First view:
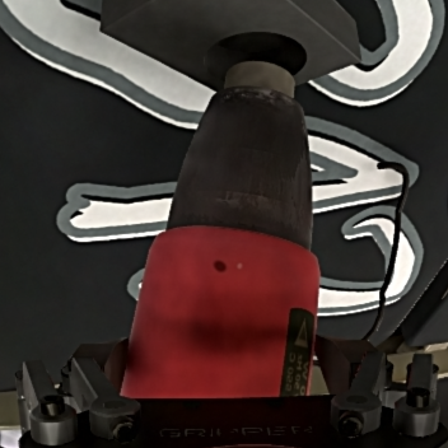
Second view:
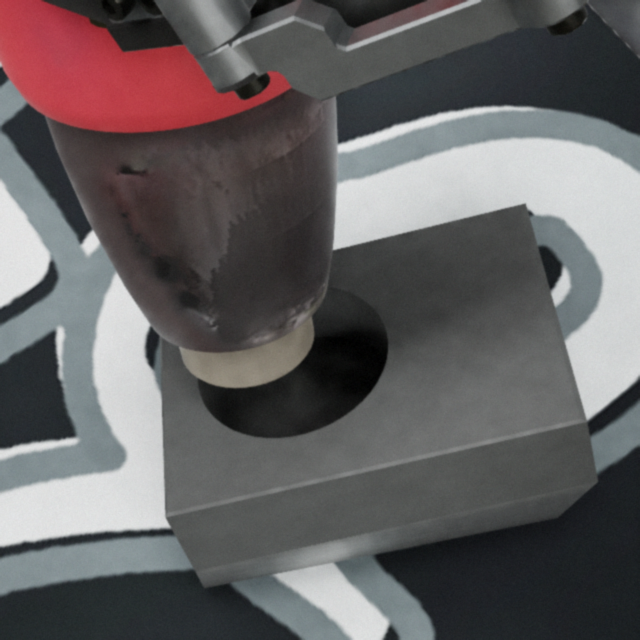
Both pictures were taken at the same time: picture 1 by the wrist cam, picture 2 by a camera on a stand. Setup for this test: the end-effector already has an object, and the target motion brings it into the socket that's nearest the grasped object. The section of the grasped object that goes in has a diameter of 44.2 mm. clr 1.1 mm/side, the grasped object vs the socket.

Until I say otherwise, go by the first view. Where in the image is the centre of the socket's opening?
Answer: (255, 60)

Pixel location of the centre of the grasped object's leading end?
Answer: (260, 78)

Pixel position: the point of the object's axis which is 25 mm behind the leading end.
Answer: (254, 126)

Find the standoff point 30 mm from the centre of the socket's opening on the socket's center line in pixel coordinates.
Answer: (259, 120)

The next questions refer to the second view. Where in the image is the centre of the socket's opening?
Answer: (291, 358)

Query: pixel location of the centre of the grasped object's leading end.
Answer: (248, 344)

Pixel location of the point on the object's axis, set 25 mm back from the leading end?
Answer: (229, 261)

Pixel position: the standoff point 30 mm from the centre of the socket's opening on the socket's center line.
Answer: (258, 273)

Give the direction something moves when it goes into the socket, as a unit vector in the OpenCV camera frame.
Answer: [0.24, 0.65, 0.72]

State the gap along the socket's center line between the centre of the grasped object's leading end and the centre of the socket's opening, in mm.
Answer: 4

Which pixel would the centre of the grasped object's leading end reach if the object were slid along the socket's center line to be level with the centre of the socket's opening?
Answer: (252, 354)

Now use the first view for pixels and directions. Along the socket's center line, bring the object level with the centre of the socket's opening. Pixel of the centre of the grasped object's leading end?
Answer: (260, 71)

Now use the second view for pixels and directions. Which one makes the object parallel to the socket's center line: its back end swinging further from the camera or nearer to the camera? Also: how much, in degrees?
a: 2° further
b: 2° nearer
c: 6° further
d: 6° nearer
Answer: d

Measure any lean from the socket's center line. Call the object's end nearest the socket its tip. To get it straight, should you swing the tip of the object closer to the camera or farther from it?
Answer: farther

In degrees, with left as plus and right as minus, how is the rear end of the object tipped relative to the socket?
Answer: -8°

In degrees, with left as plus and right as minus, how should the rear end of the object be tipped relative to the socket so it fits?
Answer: +8°

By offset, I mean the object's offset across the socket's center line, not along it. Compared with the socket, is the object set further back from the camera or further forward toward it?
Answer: Further back

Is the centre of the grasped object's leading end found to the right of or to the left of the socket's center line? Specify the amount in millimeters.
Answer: 8 mm left

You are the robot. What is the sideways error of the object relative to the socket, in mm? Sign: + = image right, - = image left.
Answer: -8 mm

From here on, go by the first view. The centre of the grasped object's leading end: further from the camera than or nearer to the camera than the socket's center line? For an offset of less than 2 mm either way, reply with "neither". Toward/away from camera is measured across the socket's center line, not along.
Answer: Further

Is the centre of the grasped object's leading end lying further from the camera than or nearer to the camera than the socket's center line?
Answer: Further
